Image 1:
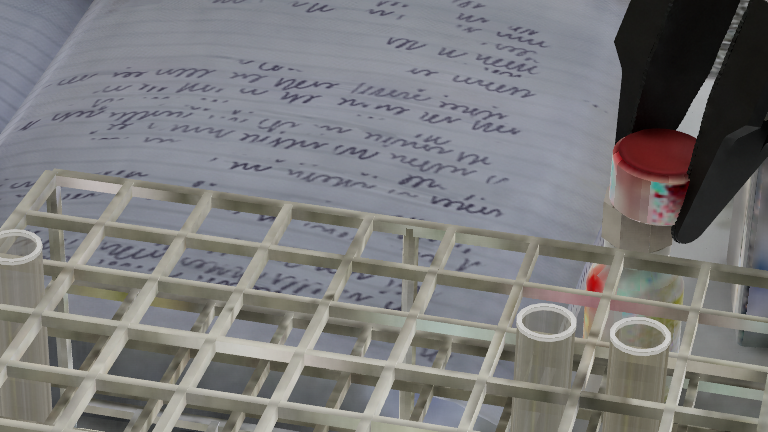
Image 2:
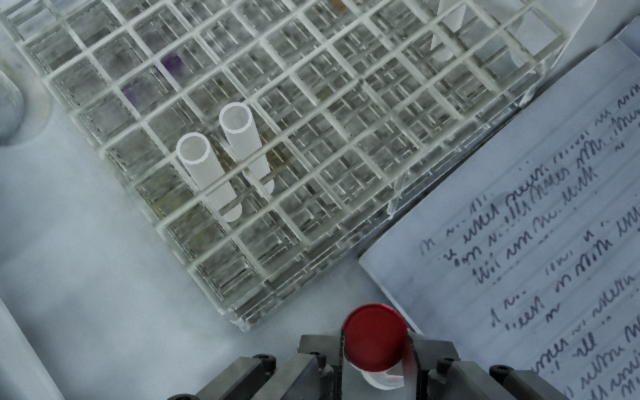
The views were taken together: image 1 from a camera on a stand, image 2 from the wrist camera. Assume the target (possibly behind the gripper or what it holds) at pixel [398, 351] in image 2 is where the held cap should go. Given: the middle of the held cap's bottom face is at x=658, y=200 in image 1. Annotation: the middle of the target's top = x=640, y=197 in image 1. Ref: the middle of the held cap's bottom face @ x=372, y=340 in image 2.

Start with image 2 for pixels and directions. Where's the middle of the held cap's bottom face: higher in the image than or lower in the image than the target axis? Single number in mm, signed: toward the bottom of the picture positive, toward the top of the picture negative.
-3.3

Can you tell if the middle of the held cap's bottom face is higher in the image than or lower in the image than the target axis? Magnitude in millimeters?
higher, 3.3 mm

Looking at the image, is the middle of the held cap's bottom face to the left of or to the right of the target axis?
left

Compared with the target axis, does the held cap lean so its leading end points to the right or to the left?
right
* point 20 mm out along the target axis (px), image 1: x=646, y=123
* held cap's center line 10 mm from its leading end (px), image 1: x=662, y=162
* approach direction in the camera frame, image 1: [0.00, 0.86, 0.52]
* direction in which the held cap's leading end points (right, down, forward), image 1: [-0.03, 0.84, 0.54]
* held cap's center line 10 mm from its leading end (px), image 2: x=373, y=337
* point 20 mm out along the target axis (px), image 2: x=404, y=346
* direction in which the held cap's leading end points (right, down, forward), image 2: [0.05, 0.30, 0.95]
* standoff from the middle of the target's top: 5.1 mm
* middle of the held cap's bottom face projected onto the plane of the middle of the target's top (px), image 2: x=372, y=341
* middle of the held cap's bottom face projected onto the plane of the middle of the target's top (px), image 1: x=657, y=219

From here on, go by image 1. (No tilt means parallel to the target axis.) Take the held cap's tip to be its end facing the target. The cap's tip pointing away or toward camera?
away

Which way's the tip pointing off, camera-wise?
Away from the camera.

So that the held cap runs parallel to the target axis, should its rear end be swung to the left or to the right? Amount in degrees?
left, 1.4°
